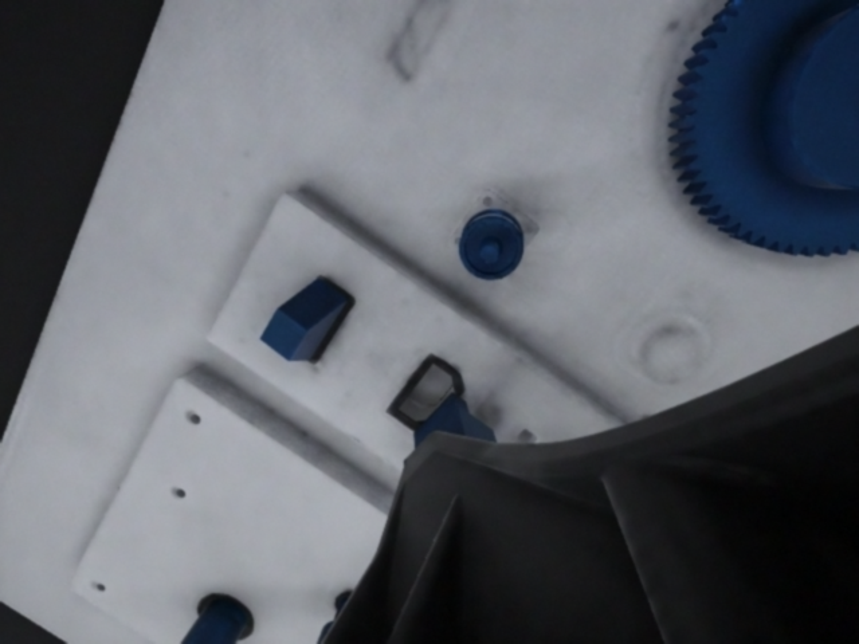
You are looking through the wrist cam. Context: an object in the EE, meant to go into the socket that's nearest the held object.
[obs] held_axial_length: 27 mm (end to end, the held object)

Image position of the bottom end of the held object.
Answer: (443, 420)

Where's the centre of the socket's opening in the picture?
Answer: (429, 397)

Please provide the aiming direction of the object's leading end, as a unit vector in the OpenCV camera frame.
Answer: [-0.07, -0.36, 0.93]

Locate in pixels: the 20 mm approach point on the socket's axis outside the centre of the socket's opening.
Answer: (416, 435)

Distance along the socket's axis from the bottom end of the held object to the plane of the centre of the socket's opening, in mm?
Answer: 1.6 mm

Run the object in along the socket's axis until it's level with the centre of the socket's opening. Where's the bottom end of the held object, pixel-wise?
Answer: (444, 417)

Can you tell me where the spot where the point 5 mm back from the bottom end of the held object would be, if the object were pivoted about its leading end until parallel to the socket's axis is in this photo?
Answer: (441, 429)

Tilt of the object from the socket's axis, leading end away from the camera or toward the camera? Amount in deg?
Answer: toward, 0.9°

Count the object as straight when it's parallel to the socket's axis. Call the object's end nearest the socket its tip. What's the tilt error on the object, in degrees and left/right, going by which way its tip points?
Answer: 13.3° left

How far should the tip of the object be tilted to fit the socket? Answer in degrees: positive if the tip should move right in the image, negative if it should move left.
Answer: +13.3°

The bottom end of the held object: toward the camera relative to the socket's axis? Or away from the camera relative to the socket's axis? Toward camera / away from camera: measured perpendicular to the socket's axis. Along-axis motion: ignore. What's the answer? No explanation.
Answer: away

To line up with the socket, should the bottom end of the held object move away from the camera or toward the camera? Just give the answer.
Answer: toward

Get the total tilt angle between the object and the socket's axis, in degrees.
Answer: 13.3°
